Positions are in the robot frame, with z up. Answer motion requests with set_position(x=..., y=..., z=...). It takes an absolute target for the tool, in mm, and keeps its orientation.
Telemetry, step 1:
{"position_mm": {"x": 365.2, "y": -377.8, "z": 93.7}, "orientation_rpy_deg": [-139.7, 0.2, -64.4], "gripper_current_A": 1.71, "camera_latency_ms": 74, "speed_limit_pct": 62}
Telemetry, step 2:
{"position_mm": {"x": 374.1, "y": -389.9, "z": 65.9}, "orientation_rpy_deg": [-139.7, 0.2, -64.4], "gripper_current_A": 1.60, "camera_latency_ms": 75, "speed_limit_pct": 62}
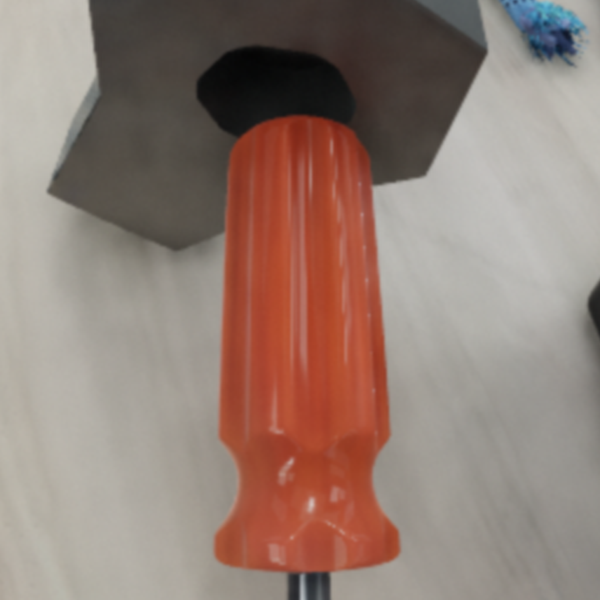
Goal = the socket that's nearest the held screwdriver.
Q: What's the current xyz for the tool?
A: {"x": 374.1, "y": -389.9, "z": 65.9}
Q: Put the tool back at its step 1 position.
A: set_position(x=365.2, y=-377.8, z=93.7)
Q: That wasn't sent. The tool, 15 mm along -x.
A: set_position(x=359.1, y=-389.9, z=65.9)
